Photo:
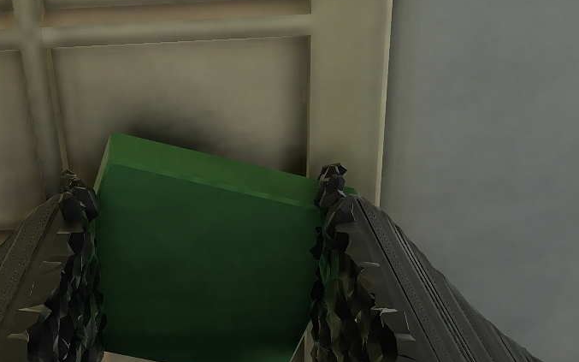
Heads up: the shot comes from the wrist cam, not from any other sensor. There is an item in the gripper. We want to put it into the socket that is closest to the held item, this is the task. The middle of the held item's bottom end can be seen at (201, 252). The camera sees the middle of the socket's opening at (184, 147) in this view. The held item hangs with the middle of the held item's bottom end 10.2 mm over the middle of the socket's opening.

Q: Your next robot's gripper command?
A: Turn the item 20 degrees anticlockwise, as seen from its tail end. Shift the item 2 mm to the left and 6 mm toward the viewer. Then push it straight in.
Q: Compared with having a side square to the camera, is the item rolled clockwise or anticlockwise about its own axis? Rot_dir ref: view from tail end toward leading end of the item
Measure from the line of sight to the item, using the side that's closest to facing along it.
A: clockwise
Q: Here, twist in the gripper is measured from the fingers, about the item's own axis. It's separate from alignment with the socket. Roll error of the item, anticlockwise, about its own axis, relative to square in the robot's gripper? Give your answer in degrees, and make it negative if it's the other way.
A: -16
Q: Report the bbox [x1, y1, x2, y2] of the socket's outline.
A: [41, 33, 311, 246]
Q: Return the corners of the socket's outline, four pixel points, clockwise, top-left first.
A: (41, 45), (311, 33), (310, 236), (74, 246)
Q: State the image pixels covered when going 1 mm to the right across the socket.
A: 9.1
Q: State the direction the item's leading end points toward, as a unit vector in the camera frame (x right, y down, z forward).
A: [-0.02, -0.63, 0.78]
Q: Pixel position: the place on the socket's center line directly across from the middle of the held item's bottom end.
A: (183, 207)
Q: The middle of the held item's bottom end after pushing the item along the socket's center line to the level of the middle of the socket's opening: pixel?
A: (200, 191)
